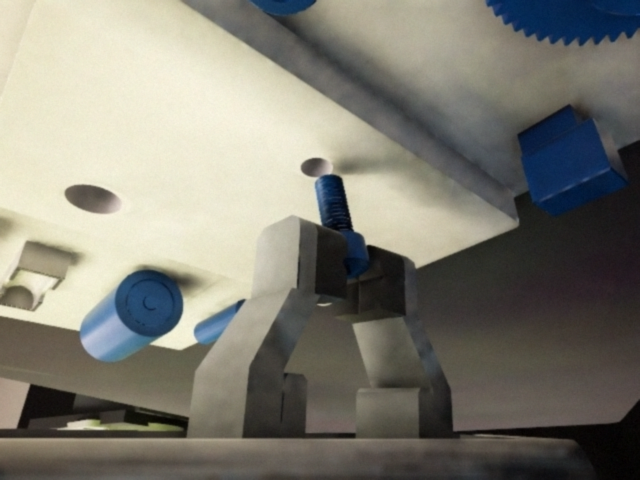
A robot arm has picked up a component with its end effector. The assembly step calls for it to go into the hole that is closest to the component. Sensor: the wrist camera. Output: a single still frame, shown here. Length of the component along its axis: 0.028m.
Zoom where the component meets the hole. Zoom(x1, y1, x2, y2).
zoom(270, 120, 390, 240)
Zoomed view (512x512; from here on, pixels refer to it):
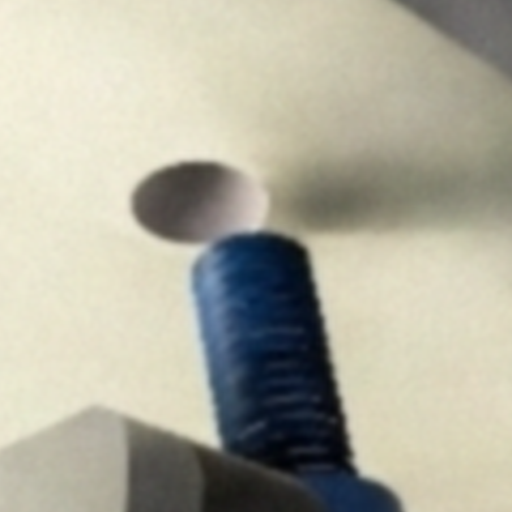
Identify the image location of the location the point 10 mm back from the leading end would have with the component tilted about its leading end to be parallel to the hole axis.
(251, 393)
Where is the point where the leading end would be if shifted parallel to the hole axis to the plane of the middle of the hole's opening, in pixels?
(248, 201)
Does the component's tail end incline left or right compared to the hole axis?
right
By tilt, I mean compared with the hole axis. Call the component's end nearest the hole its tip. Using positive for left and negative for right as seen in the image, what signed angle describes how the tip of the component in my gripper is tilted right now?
8°
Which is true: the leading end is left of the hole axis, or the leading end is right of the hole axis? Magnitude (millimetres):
3 mm right
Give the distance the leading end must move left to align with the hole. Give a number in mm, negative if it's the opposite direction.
3
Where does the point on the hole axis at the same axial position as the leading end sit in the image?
(199, 269)
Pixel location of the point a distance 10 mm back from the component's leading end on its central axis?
(274, 389)
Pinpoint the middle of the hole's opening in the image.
(199, 206)
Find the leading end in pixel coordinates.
(249, 264)
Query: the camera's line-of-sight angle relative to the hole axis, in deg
52
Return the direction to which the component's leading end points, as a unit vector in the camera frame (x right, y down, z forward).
[-0.15, -0.85, 0.50]
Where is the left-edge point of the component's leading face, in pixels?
(188, 272)
